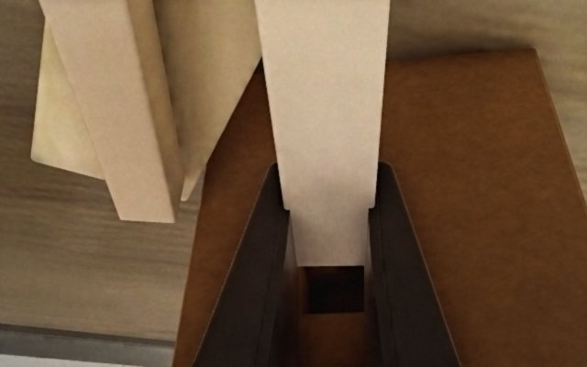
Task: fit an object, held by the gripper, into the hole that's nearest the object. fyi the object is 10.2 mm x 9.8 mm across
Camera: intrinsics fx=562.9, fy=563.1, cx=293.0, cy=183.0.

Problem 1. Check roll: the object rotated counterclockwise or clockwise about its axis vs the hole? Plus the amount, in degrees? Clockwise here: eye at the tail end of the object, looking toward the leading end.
1° counterclockwise
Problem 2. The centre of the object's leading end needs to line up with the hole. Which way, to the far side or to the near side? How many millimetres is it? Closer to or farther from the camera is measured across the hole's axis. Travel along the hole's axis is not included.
1.9 mm to the far side
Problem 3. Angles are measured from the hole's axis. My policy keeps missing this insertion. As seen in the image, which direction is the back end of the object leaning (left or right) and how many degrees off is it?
Right, 5 degrees
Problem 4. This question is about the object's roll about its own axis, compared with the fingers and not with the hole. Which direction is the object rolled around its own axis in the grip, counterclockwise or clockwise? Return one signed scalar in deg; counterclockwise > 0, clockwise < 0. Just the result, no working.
1
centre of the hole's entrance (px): (335, 273)
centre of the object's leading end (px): (331, 235)
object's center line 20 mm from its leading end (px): (327, 135)
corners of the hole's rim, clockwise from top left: (294, 239), (377, 235), (381, 312), (291, 314)
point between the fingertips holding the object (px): (335, 193)
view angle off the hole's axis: 28°
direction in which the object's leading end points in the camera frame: [0.07, 0.61, 0.79]
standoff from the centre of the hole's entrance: 14.6 mm
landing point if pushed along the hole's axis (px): (341, 284)
